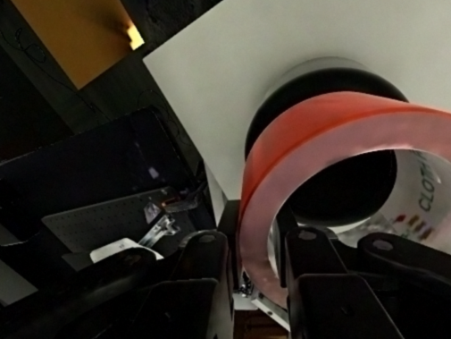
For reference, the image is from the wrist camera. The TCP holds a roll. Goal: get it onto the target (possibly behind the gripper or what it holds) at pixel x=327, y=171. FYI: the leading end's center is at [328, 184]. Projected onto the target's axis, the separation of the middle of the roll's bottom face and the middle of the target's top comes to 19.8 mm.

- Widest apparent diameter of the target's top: 133 px
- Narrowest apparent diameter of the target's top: 111 px
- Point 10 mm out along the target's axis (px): [328, 179]
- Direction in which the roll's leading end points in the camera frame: [-0.01, -0.48, 0.88]
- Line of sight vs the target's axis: 28.1 degrees
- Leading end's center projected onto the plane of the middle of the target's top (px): [326, 169]
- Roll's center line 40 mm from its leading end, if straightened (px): [336, 233]
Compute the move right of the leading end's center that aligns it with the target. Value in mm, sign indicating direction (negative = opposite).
0.2
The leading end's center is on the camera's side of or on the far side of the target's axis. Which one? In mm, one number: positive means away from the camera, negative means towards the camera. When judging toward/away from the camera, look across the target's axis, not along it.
-2.0
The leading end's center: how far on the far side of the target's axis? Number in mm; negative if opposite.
-2.0
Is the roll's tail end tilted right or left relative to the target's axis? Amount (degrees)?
Right, 12.2 degrees
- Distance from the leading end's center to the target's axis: 2.0 mm
